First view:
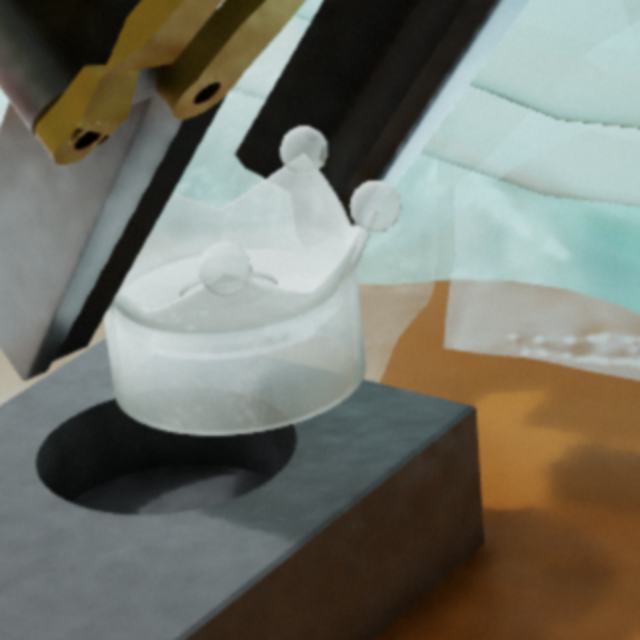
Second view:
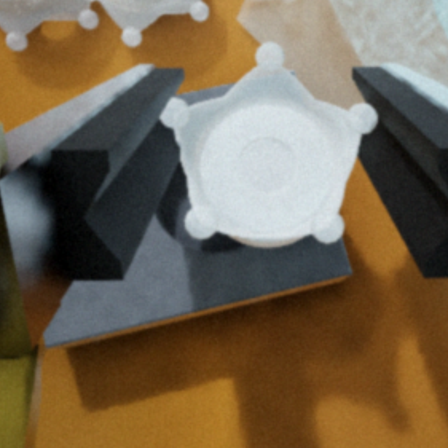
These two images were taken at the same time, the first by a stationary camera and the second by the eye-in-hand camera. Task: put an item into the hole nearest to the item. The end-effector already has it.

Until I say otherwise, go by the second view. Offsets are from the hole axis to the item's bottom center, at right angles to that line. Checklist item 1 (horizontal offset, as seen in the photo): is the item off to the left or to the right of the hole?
Right
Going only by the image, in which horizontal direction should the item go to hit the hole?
Leftward
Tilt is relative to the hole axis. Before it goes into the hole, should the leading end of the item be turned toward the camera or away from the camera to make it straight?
away
